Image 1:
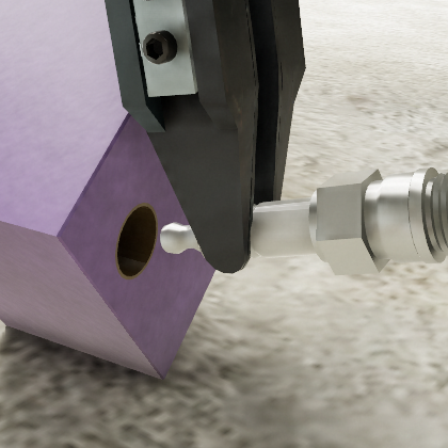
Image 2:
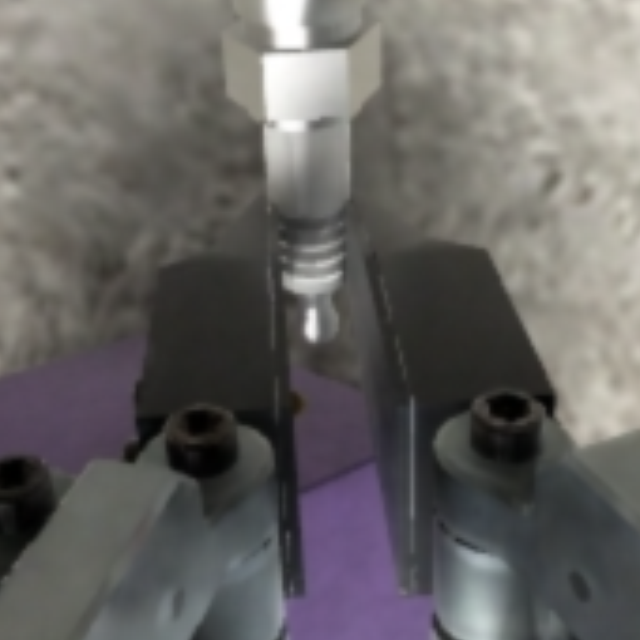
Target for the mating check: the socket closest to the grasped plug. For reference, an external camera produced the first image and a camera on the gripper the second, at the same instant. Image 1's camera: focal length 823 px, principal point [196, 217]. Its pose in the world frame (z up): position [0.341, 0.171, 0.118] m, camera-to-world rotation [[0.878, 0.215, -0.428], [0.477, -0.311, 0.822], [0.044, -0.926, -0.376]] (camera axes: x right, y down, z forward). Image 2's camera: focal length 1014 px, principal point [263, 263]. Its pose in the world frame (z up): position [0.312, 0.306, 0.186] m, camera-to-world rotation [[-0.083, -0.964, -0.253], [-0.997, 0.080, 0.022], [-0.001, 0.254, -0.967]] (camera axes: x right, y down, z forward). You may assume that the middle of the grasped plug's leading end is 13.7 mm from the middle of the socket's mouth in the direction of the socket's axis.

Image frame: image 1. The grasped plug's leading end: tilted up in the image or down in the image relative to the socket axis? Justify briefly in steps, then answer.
Leading end at [168, 238]
50 mm back along its center line: [412, 217]
If it were straight, that would be at [415, 303]
The difference has a component of 80.8 px up in the image
At about 5.82 px/mm, that's 80.8 / 5.82 = 13.9 mm
Its back end leans asin(13.9 / 50) = 16° that way, so its leading end points down in the image
Answer: Down
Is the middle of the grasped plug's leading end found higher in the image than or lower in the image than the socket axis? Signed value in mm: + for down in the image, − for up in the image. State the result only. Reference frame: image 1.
-2.2
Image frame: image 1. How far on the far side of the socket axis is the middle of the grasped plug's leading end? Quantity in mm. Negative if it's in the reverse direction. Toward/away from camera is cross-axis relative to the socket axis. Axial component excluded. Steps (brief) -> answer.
Image 1: leading end at [168, 238], socket at [137, 241]
Image 2: leading end at [316, 331], socket at [250, 406]
Let g be the gap along the axis, d the offset away from image 1's camera, and s the offset downward in image 1
s ≈ -2.2 mm
In image 1 it looks 5.8 mm out along the axis: 0.88 g + 0.48 d = 5.8
In image 2 it looks 10.1 mm across the axis (right is positive): -0.87 d + 0.5 s = 10.1
Solving: g = 13.6 mm, d = -12.9 mm
Answer: -12.9
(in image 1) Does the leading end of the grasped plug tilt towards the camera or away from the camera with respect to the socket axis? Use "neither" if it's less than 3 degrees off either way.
Away
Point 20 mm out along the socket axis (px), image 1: [217, 262]
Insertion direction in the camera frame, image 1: [-0.88, -0.22, 0.43]
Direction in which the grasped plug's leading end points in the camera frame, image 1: [-0.84, 0.09, 0.53]
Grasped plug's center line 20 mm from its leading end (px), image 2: [310, 206]
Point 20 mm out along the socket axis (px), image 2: [238, 278]
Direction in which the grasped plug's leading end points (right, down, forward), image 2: [0.07, 0.83, 0.55]
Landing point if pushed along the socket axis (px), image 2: [323, 422]
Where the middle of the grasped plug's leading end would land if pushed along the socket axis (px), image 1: [111, 223]
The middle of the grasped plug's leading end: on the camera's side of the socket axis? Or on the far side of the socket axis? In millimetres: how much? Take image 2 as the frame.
8.0 mm to the camera's side
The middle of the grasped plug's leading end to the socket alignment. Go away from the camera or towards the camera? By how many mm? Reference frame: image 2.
8.0 mm away
